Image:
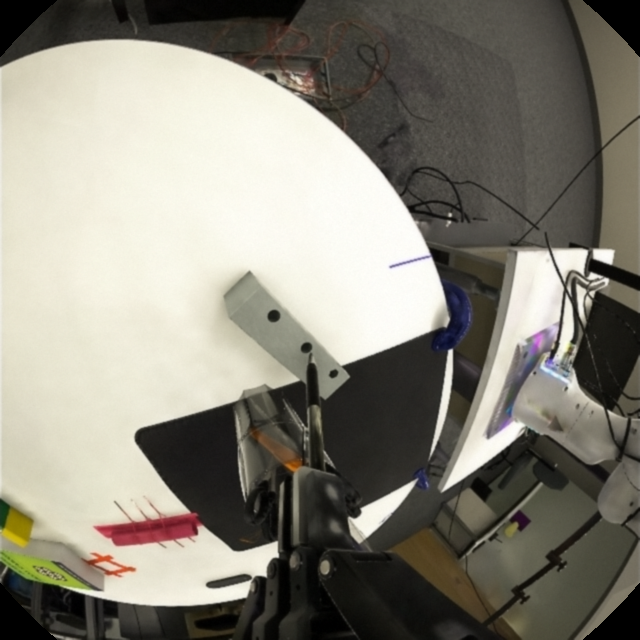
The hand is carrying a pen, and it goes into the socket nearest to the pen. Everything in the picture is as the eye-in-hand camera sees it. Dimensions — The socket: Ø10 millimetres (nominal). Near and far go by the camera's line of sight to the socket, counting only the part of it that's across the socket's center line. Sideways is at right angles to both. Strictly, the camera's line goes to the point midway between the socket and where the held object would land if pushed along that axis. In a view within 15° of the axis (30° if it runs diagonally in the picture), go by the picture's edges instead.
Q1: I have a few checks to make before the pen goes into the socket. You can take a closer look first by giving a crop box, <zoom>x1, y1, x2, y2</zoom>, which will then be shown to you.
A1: <zoom>260, 300, 360, 400</zoom>
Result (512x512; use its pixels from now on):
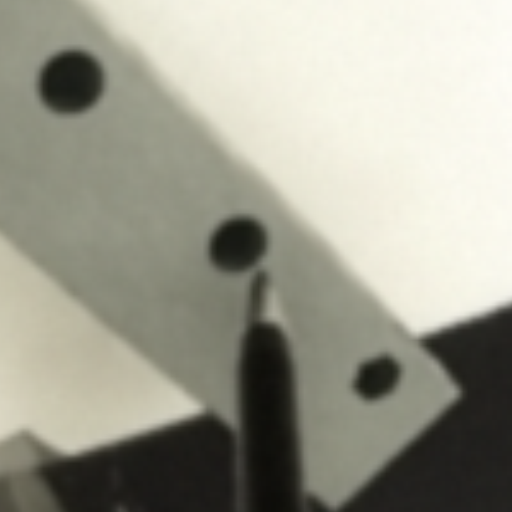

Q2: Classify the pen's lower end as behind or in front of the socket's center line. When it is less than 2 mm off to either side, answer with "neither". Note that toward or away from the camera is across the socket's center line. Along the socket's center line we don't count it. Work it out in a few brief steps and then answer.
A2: Leading end at [261, 273], socket at [238, 245]
Gap along the axis ≈ 4.9 mm
Pushed straight in, it lands at [250, 259]
Its miss has a component of 19.1 px away from the viewer
Scale that way ≈ 5.15 px/mm
Offset = 19.1 / 5.15 = 3.7 mm
Answer: Behind

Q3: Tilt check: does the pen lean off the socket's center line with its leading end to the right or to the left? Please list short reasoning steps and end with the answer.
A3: Leading end at [261, 273]
50 mm back along its center line: [271, 468]
If it were straight, that would be at [396, 447]
The difference has a component of 110.7 px to the left
At about 7.67 px/mm, that's 110.7 / 7.67 = 14.4 mm
Its back end leans asin(14.4 / 50) = 17° that way, so its leading end points to the right
Answer: Right

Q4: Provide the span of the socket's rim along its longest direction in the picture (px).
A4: 62 px

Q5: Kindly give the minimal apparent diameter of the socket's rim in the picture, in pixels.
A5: 52 px

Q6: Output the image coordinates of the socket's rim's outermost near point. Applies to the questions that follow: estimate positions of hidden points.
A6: [222, 224]

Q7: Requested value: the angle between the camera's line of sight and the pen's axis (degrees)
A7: 30°

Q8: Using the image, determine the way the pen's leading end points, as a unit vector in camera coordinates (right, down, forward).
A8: [-0.05, -0.40, 0.91]
